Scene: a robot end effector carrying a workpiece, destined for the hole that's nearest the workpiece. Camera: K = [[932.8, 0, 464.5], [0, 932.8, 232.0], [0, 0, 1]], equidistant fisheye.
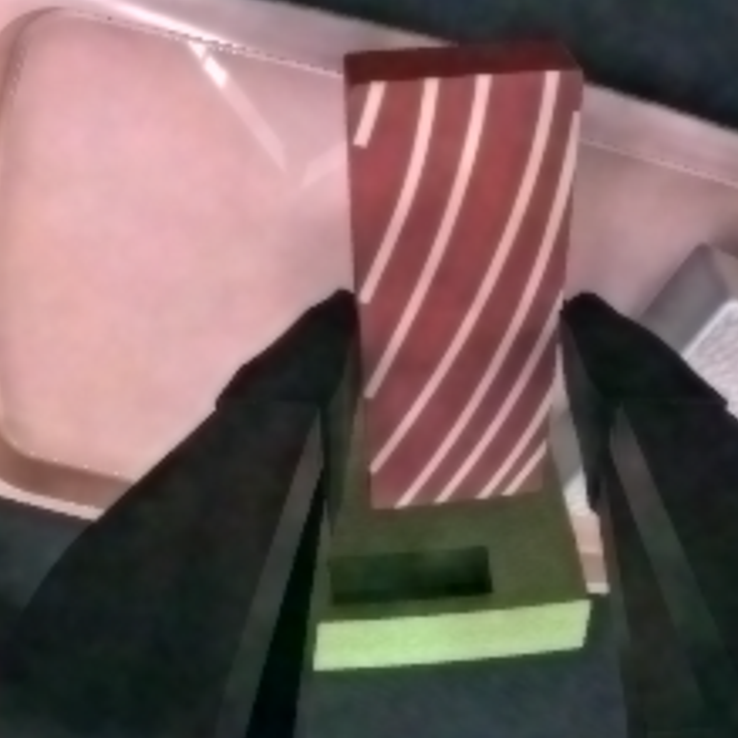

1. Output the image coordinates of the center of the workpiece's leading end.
[453, 481]
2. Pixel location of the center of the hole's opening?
[408, 576]
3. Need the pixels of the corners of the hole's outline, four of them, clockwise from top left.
[326, 557], [486, 545], [493, 593], [326, 605]
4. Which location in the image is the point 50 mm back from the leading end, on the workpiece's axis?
[459, 222]
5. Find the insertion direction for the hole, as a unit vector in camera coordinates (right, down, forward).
[0.00, 0.83, 0.56]
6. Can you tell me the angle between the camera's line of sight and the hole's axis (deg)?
35°
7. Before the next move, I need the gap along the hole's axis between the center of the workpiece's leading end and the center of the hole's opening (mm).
20.8 mm
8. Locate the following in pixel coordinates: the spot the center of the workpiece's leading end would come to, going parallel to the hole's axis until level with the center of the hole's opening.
[454, 556]
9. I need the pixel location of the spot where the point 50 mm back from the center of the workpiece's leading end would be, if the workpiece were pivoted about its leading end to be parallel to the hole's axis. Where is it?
[450, 222]
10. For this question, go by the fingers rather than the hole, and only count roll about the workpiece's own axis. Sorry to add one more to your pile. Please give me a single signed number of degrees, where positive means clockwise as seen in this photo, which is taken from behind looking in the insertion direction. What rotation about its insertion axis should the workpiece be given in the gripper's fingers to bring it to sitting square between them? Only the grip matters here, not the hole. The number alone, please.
10
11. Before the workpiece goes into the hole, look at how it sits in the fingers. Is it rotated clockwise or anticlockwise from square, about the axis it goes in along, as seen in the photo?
It's rotated anticlockwise from square.
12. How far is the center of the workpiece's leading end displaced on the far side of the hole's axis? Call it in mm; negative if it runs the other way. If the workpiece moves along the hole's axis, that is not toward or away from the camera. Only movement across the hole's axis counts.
4.0
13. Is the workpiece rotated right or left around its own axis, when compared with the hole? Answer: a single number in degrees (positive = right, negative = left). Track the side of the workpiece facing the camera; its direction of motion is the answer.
5
